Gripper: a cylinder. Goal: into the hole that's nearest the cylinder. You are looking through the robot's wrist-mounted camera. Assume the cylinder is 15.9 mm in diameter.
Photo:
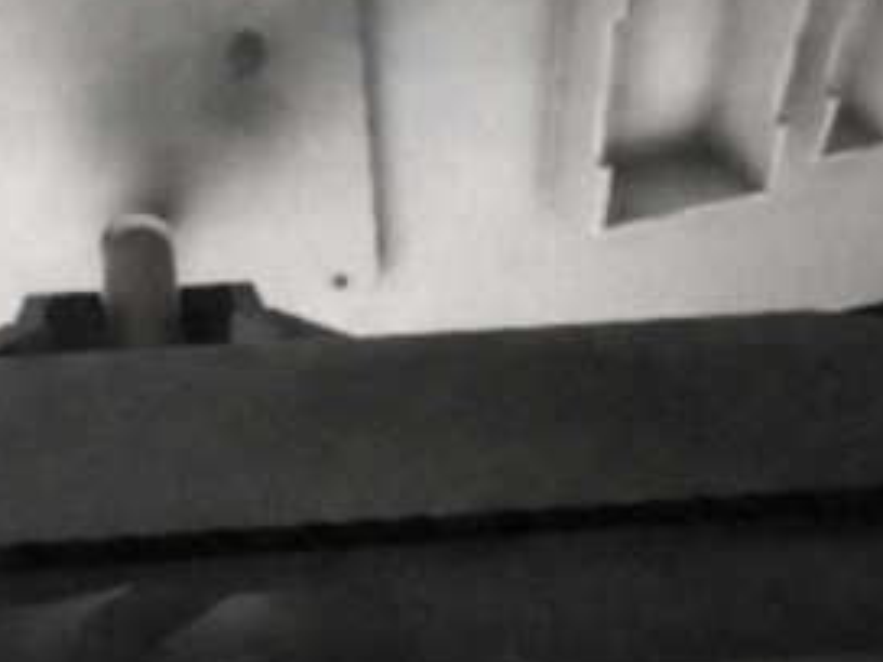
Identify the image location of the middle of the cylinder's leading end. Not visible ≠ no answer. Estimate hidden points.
(138, 256)

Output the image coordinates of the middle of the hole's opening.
(137, 246)

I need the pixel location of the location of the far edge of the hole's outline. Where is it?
(140, 277)

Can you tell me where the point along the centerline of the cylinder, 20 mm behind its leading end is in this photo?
(141, 311)

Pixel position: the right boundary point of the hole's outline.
(174, 243)

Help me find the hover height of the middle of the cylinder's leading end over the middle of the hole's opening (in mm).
6.7

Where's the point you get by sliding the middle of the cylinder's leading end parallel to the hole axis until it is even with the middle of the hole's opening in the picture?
(137, 240)

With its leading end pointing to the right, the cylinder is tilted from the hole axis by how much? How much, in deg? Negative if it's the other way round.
1

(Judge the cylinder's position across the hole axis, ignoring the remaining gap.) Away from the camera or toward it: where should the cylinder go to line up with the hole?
Away from it

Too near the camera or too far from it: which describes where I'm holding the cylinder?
Too near the camera.

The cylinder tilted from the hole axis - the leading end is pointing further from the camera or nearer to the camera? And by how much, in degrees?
2° nearer
